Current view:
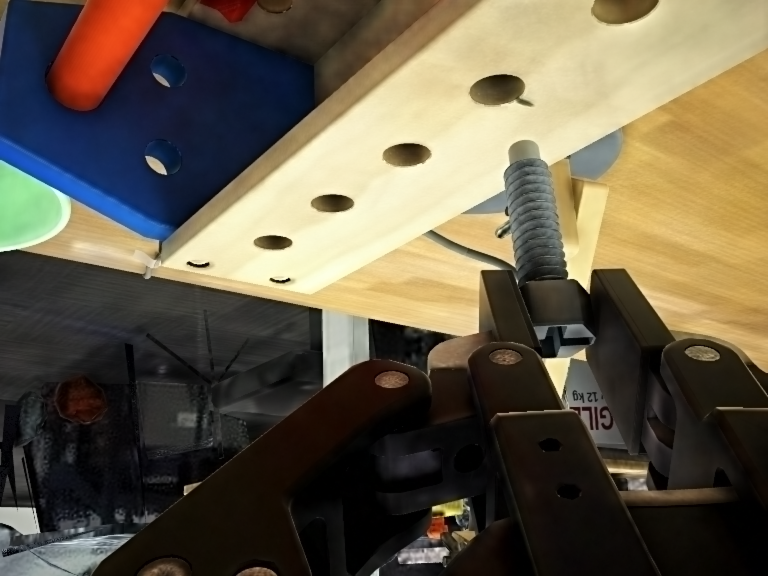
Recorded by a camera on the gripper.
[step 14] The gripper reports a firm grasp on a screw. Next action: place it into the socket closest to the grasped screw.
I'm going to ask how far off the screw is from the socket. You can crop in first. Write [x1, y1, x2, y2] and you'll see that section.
[340, 20, 740, 420]
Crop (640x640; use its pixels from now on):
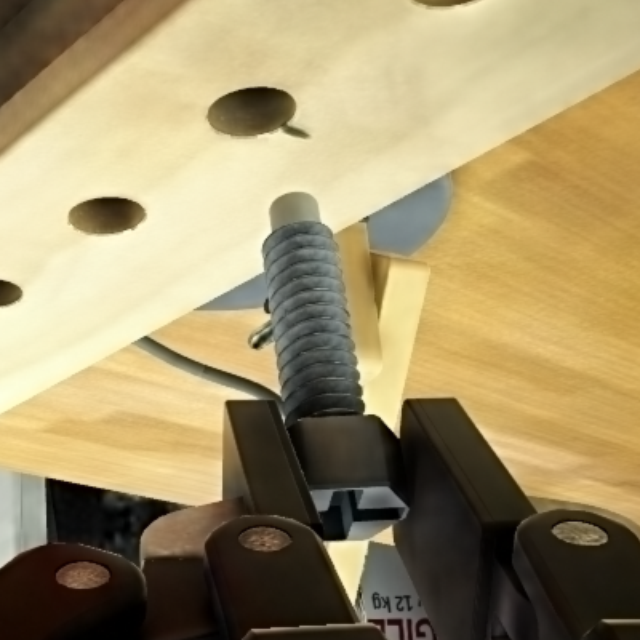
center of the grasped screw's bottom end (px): (293, 205)
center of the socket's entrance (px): (251, 113)
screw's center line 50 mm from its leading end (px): (338, 507)
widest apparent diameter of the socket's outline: 90 px
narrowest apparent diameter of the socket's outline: 49 px
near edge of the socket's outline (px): (248, 88)
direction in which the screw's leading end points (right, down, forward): [-0.03, -0.87, 0.49]
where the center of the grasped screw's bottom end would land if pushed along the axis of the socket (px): (279, 79)
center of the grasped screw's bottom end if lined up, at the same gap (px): (263, 235)
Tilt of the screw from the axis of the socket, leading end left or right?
left
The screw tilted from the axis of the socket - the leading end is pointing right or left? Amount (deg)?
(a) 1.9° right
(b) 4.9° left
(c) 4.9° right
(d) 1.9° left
d
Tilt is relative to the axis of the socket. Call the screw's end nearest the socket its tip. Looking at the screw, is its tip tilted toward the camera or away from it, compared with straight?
away
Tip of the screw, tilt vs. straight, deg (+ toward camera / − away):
-9.6°
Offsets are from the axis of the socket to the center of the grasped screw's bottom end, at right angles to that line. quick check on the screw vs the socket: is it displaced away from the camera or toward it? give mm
toward the camera, 8.5 mm
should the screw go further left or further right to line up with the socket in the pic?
further left
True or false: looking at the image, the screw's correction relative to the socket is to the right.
False
